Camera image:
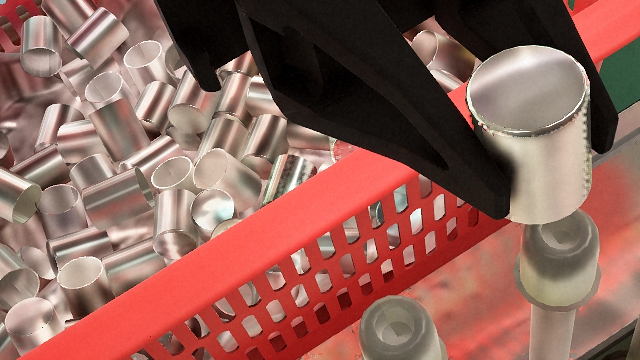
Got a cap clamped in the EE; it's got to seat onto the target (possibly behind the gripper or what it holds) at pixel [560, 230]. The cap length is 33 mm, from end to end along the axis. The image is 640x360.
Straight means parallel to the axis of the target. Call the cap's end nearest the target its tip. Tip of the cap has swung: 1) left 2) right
2
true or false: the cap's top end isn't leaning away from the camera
false
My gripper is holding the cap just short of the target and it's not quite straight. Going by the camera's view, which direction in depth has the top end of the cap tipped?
Away from the camera
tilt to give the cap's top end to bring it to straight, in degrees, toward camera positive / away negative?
+6°
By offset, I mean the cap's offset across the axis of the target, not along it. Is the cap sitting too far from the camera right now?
No
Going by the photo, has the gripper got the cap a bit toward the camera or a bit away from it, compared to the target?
A bit toward the camera, 5 mm.
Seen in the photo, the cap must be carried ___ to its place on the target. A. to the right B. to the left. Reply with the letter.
A
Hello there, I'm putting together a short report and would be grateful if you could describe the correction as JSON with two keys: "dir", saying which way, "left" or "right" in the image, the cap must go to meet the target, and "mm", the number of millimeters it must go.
{"dir": "right", "mm": 7}
